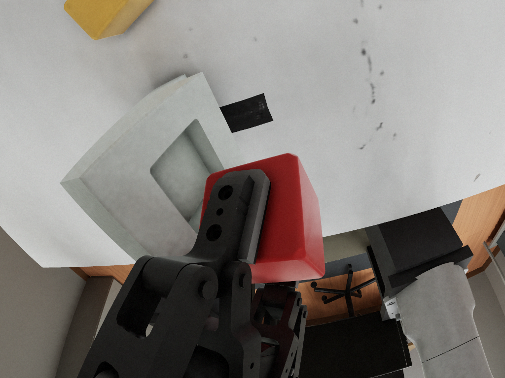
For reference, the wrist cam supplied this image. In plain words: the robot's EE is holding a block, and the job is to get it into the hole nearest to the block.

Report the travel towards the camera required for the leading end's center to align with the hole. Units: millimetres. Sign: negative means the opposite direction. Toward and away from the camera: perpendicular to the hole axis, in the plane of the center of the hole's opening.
-4.3
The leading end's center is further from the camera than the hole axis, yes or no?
No
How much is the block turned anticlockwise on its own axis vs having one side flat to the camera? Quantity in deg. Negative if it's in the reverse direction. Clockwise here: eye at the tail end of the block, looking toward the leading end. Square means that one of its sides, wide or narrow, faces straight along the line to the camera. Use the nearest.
-24
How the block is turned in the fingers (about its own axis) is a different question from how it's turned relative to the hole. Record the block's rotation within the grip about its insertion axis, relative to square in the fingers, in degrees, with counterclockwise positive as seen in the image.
+2°
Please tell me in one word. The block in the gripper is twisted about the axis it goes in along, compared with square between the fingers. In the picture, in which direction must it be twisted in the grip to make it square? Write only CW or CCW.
CW
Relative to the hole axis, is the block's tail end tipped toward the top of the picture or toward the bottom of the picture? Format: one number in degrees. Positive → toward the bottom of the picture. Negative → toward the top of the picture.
-9
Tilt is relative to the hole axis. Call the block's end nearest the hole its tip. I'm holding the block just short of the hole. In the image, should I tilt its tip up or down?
Up
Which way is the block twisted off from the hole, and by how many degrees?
Counterclockwise, 17°
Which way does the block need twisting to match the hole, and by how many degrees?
Clockwise, 17°
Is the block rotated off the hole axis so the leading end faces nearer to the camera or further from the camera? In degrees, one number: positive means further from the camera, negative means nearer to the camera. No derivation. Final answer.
-4
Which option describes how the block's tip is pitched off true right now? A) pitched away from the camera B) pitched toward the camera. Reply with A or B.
B
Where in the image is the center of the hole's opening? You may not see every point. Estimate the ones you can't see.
(196, 175)
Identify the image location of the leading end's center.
(225, 233)
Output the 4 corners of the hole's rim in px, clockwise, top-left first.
(196, 117), (229, 178), (198, 236), (147, 170)
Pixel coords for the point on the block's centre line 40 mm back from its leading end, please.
(298, 222)
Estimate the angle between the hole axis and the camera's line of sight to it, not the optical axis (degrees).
49°
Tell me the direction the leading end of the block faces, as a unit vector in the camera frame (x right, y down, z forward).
[-0.90, 0.20, 0.38]
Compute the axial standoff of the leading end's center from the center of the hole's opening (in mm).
23.1 mm
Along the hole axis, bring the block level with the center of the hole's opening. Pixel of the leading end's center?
(193, 231)
